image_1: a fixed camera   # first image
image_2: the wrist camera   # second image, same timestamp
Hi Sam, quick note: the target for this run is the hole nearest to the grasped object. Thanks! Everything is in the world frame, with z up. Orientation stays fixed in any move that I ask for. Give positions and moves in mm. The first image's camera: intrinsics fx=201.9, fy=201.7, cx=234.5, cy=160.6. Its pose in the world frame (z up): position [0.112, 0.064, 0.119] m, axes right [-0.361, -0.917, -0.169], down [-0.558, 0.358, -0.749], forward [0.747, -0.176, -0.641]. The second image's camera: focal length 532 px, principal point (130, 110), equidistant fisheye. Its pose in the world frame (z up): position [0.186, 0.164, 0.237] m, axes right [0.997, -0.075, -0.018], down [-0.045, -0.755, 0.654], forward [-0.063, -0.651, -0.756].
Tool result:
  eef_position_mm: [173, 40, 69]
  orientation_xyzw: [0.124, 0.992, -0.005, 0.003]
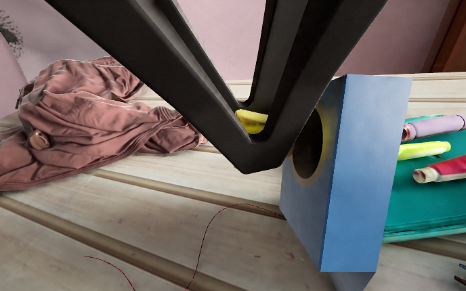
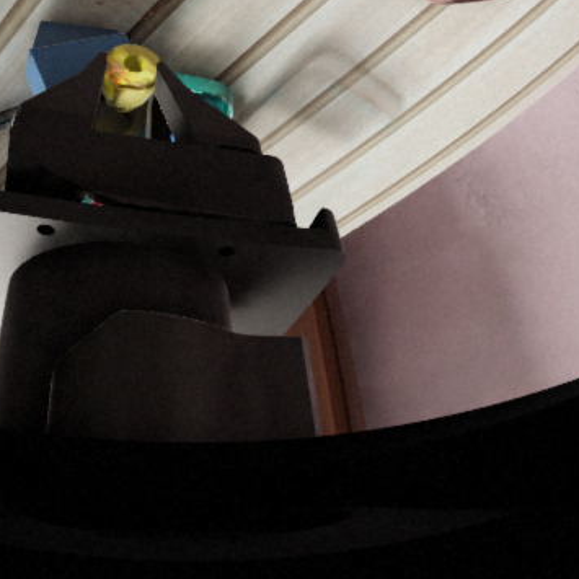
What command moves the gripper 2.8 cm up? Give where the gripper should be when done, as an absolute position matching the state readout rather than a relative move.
[173, 40, 97]
